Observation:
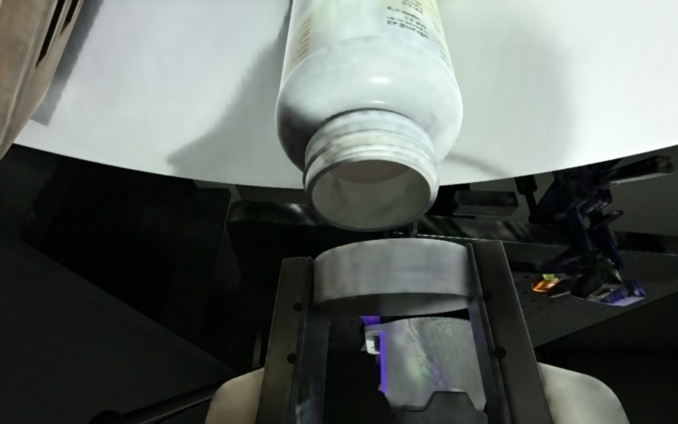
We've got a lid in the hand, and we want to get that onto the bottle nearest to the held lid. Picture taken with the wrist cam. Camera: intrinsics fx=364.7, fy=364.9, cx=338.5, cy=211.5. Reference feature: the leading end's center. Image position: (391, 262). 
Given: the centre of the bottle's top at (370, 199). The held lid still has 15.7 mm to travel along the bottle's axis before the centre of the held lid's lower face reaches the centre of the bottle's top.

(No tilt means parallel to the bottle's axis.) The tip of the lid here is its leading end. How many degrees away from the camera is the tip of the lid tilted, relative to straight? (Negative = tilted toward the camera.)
-11.2°
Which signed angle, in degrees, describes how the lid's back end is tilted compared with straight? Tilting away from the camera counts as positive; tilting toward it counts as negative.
+11.2°
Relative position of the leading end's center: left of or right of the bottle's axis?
right
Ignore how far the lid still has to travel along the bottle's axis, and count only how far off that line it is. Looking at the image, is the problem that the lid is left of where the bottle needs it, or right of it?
It's right of it.
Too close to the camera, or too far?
Too far.
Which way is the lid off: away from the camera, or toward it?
away
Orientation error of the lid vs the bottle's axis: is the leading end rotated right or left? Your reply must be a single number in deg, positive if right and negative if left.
0.0
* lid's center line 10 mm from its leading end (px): (394, 302)
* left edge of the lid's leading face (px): (314, 265)
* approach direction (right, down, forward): [0.01, -0.83, 0.55]
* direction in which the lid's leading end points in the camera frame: [-0.01, -0.92, 0.38]
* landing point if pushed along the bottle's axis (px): (387, 211)
